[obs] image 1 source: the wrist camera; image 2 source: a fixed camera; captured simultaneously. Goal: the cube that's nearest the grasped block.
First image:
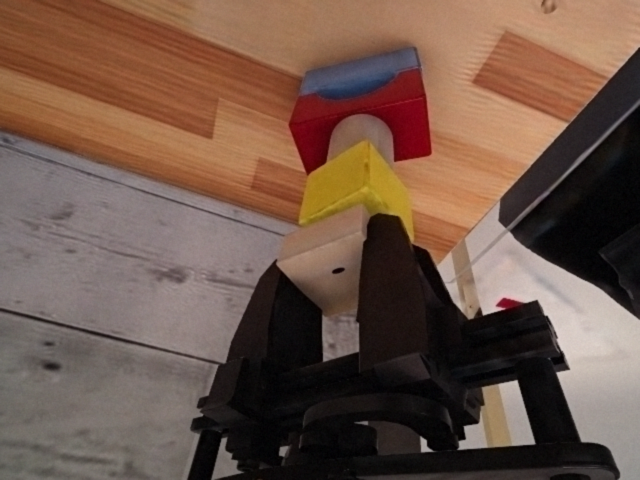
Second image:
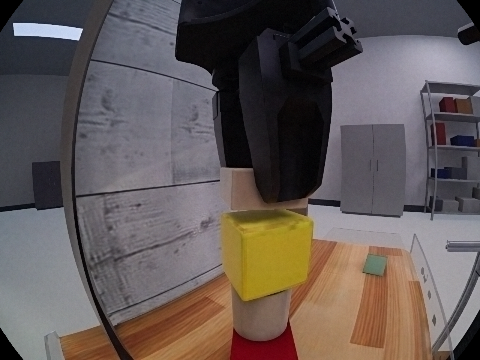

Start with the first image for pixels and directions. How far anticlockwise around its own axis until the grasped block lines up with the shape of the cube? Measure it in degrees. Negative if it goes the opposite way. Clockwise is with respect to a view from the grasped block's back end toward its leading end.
+5.9

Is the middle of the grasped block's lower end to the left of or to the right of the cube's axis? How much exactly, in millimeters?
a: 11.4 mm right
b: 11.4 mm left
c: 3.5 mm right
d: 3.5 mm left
d

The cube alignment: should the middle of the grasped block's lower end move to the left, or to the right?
right

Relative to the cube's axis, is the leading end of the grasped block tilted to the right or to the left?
right

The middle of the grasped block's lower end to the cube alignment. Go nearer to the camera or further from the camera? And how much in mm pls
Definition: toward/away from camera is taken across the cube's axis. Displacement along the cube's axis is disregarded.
3.2 mm nearer

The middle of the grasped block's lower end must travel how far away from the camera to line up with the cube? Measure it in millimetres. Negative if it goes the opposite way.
-3.2

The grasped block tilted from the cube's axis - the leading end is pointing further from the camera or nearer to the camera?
further

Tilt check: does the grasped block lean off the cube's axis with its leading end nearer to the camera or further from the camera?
further

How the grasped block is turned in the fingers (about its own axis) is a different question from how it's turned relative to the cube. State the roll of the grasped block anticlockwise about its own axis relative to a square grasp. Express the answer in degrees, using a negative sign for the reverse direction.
-5.7
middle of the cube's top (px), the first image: [355, 234]
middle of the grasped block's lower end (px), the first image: [344, 249]
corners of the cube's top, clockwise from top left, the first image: [296, 224], [366, 186], [414, 244], [347, 272]
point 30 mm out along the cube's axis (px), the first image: [352, 308]
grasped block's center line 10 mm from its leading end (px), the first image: [341, 271]
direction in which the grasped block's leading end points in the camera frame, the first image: [0.13, -0.67, 0.73]
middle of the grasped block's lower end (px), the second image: [258, 202]
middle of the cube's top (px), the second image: [264, 215]
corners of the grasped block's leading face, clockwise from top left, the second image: [219, 197], [276, 197], [307, 208], [231, 210]
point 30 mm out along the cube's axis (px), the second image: [263, 139]
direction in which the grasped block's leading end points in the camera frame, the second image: [-0.04, 1.00, 0.06]
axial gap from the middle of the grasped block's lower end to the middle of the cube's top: 4.4 mm
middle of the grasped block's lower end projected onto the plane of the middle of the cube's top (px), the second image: [258, 212]
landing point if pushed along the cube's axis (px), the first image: [345, 240]

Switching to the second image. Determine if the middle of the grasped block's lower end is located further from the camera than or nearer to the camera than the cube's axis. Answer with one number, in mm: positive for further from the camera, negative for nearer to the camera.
+4.1

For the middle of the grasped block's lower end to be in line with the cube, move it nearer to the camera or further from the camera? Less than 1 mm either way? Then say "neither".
nearer
